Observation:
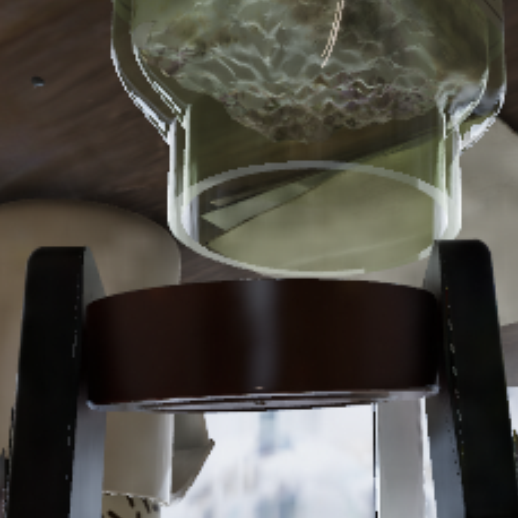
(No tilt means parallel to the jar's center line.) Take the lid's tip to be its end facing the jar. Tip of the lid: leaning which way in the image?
Left
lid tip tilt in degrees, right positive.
-3
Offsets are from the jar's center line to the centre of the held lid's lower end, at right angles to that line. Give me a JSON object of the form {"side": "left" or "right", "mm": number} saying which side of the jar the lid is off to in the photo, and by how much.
{"side": "left", "mm": 6.7}
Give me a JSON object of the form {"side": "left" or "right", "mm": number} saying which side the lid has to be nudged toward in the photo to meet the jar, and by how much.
{"side": "right", "mm": 6.7}
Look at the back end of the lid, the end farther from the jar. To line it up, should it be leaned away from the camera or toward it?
Toward it
